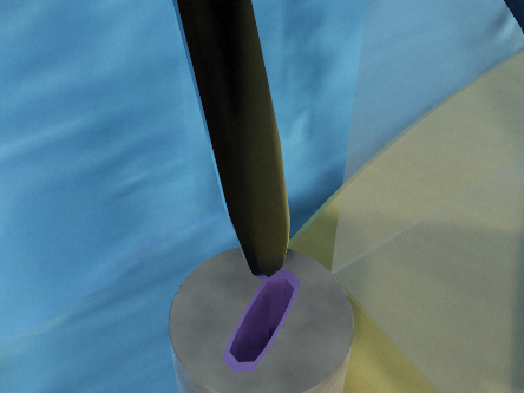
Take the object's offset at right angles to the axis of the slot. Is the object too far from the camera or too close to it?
Too far from the camera, by 4.9 mm.
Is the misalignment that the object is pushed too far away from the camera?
Yes
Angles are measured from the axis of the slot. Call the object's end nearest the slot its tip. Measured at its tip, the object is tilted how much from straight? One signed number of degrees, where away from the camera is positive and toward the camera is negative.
-3°
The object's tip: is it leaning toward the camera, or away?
toward
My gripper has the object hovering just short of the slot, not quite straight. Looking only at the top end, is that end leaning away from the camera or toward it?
Away from the camera.
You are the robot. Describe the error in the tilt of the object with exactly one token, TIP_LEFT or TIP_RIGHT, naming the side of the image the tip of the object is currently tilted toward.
TIP_RIGHT
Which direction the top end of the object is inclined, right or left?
It is inclined to the left.
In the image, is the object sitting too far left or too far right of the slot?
Right
